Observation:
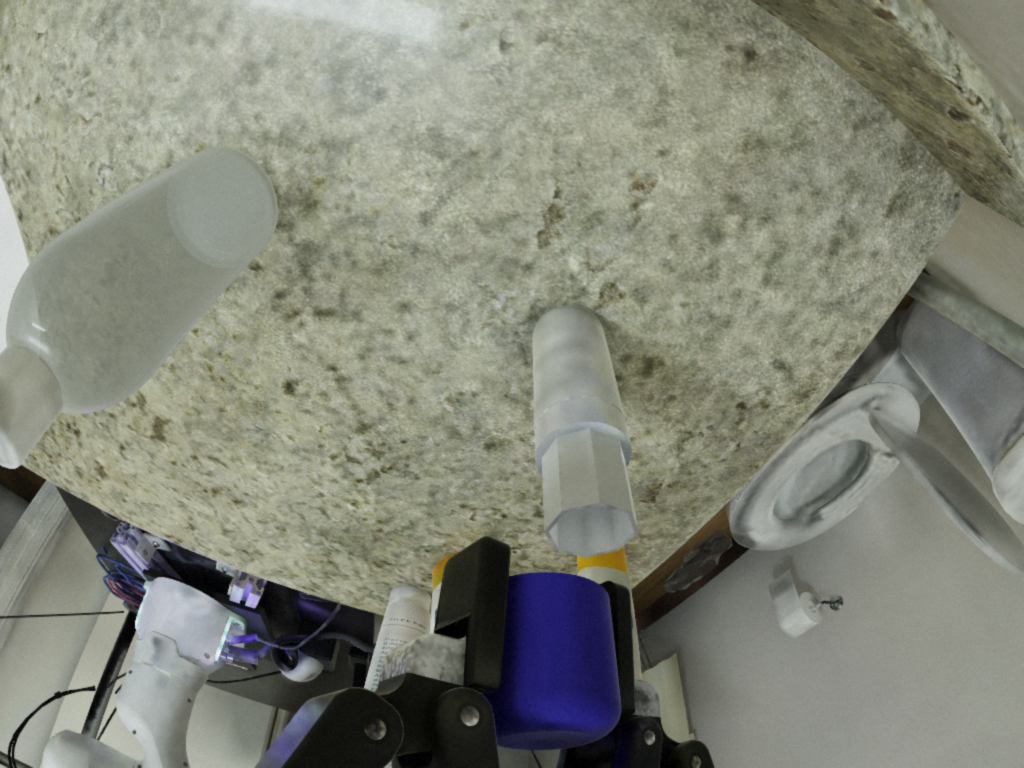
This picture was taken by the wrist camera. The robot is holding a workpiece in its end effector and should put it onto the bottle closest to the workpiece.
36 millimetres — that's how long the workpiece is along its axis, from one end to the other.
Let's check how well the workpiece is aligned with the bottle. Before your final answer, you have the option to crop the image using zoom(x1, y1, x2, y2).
zoom(310, 288, 790, 768)
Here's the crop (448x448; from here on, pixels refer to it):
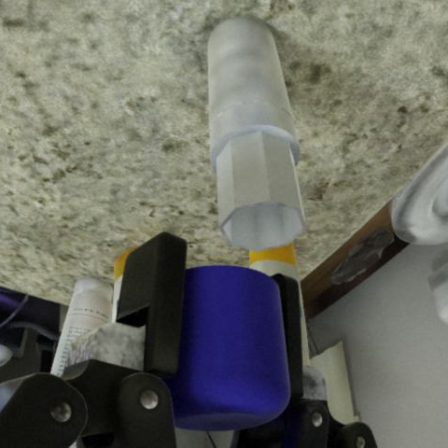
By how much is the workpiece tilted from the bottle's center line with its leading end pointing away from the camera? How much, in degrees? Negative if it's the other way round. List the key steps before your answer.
If it were straight, the workpiece would be seen about 63° from end-on
It's seen about 63° from end-on
Its rear end leans 63 - 63 = 0°
Answer: 0
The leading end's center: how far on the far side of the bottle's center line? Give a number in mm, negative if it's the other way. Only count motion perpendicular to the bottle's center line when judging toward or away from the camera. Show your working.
Leading end at [214, 298], bottle at [263, 228]
Gap along the axis ≈ 32.1 mm
Pushed straight on, it lands at [213, 209]
Its miss has a component of 22.3 px closer to the camera
Scale that way ≈ 1.77 px/mm
Offset = 22.3 / 1.77 = 12.6 mm
Answer: -12.6
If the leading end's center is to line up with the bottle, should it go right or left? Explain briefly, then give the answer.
Leading end at [214, 298], bottle at [263, 228]
Gap along the axis ≈ 32.1 mm
Pushed straight on, it lands at [213, 209]
Its miss has a component of 48.4 px left
Scale that way ≈ 3.03 px/mm
Offset = 48.4 / 3.03 = 16.0 mm
Answer: Right
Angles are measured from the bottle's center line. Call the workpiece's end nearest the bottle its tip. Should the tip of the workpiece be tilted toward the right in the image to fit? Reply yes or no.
yes
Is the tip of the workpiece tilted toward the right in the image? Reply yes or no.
no
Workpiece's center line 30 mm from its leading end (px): [218, 400]
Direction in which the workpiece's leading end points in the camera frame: [0.00, -0.60, 0.80]
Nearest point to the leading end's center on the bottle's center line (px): [270, 313]
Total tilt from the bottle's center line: 2°
